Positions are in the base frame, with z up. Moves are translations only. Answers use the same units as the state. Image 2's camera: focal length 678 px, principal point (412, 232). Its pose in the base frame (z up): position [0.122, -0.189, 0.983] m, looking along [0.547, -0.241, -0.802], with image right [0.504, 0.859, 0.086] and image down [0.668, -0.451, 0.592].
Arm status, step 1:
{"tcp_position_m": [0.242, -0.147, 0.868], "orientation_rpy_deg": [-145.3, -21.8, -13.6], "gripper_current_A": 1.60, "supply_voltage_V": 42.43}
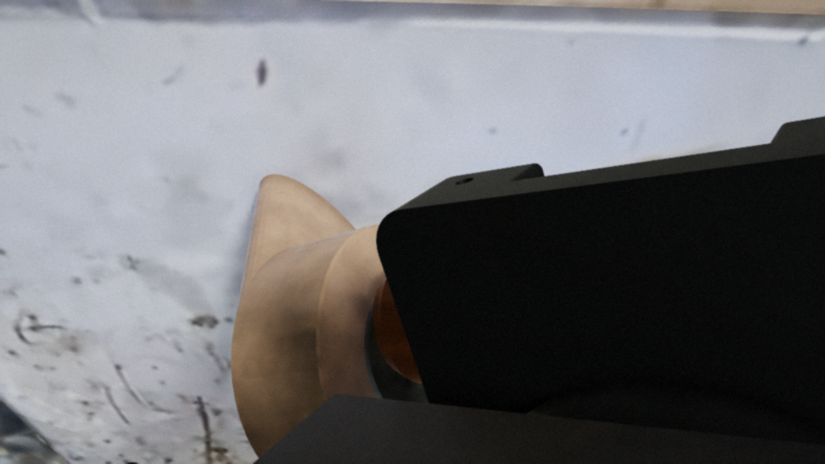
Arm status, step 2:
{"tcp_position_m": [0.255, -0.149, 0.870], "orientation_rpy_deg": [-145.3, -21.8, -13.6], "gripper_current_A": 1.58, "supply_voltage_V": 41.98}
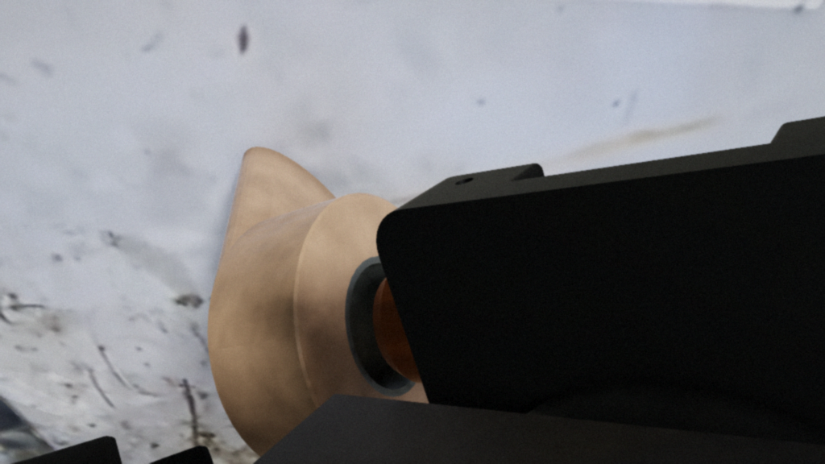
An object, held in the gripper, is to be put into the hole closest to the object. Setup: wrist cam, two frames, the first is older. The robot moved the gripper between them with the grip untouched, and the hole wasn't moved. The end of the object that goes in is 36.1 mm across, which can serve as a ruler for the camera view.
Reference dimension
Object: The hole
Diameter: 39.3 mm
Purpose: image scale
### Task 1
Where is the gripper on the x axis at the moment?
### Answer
0.255
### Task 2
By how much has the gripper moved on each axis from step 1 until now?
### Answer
[0.013, -0.002, 0.002]
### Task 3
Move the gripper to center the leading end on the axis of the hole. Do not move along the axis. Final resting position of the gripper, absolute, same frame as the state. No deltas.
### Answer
[0.258, -0.148, 0.867]
